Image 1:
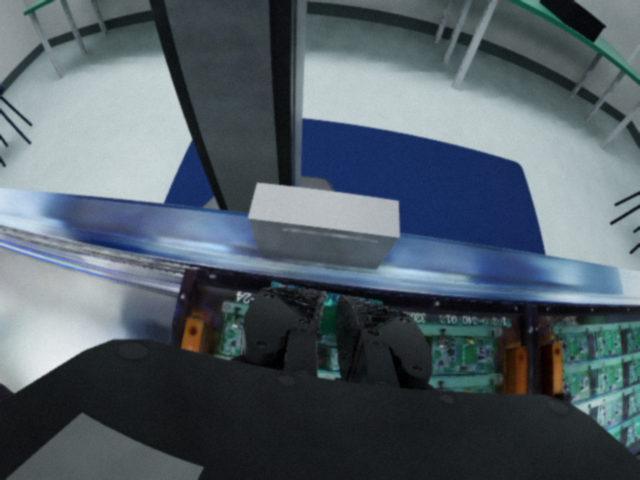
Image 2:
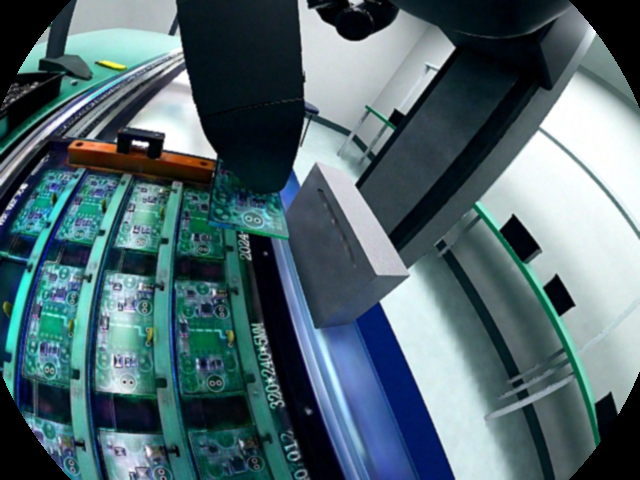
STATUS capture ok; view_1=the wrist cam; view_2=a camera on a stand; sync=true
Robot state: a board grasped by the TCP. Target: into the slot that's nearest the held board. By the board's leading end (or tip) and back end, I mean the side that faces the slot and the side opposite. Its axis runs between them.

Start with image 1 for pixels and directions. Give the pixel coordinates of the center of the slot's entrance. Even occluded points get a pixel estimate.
(330, 234)

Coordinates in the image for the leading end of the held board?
(327, 291)

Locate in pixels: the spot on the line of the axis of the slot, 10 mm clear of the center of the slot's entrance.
(329, 248)

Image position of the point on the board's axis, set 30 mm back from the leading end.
(318, 342)

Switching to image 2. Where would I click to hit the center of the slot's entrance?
(335, 221)

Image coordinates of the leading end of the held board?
(278, 187)

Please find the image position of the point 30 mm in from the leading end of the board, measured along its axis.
(218, 170)

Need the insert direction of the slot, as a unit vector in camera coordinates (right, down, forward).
[0.82, 0.11, 0.56]

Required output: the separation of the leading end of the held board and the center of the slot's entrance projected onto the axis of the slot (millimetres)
45 mm

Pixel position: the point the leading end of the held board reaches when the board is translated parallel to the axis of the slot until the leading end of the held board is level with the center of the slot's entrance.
(348, 204)

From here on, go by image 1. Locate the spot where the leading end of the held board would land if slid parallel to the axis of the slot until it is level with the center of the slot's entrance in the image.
(334, 224)

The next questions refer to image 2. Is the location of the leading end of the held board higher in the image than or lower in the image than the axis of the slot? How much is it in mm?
Higher, 12 mm

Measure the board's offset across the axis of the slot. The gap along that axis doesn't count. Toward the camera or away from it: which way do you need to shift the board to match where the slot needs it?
Away

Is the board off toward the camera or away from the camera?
toward the camera

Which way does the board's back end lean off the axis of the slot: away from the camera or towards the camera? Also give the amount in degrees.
Away, 3 degrees

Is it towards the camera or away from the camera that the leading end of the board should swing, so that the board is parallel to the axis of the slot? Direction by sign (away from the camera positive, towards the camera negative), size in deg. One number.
+3

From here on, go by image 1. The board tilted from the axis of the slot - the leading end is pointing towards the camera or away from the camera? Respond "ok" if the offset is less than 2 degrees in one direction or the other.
ok
